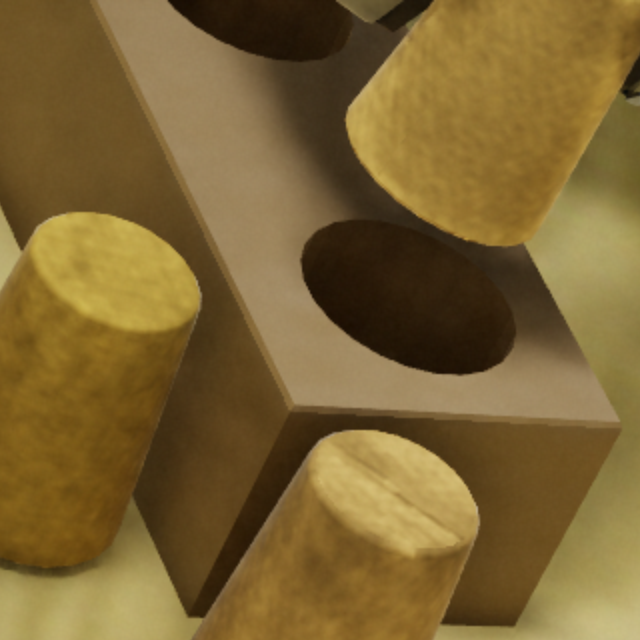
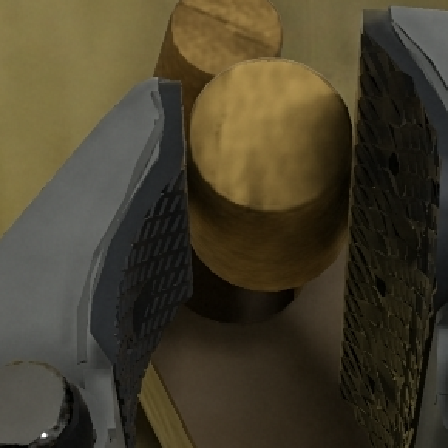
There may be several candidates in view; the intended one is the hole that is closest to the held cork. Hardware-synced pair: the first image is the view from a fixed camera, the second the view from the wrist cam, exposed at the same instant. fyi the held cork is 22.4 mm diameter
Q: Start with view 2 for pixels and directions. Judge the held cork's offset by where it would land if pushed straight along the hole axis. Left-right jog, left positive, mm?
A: 2.6 mm
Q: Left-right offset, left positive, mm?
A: -2.6 mm
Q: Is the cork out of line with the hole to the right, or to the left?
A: right
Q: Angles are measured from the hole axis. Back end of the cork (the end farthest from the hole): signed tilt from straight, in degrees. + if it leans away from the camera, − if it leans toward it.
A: -8°
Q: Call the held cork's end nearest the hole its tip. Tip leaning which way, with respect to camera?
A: Away from the camera.
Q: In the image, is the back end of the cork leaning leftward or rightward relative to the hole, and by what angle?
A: Leftward, 5°
